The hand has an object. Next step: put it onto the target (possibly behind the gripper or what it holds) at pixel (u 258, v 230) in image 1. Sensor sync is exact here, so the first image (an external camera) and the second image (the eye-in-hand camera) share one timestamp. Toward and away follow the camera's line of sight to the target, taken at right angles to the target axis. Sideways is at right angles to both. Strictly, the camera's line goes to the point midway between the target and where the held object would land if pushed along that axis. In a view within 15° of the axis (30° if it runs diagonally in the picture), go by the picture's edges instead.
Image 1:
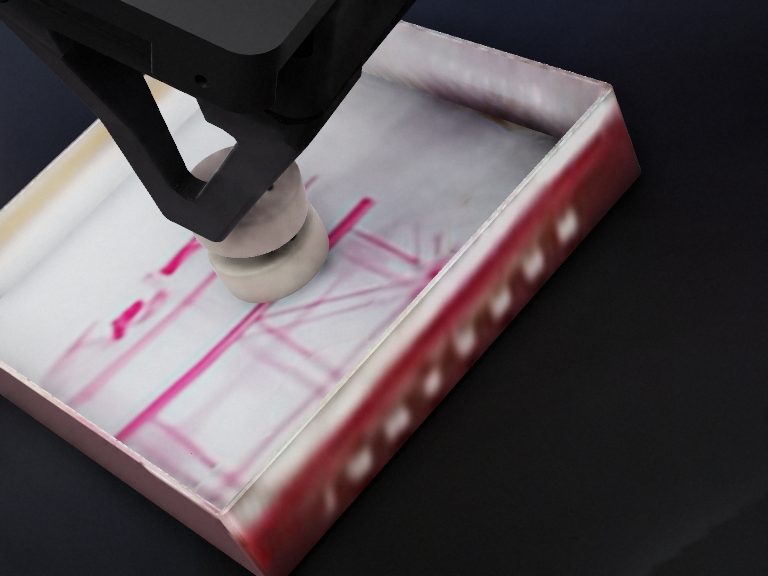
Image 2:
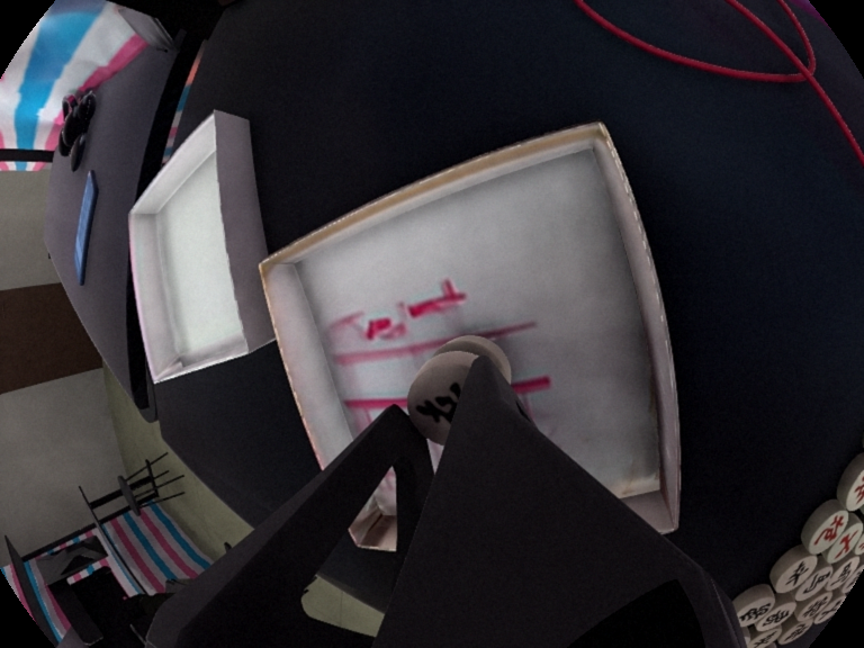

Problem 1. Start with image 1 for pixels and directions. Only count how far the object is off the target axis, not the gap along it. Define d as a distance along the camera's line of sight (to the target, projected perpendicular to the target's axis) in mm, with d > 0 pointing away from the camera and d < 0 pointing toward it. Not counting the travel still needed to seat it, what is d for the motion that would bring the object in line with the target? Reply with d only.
1.1
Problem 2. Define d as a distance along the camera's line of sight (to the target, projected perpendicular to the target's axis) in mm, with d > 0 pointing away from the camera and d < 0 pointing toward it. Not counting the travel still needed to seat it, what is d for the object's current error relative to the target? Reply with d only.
-1.1
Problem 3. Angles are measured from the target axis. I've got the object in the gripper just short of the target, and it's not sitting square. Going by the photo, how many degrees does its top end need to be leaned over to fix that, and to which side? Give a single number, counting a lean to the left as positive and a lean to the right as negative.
12°
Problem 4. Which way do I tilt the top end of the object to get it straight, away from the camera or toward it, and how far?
Away from the camera, 6 degrees
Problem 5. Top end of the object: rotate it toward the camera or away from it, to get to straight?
Away
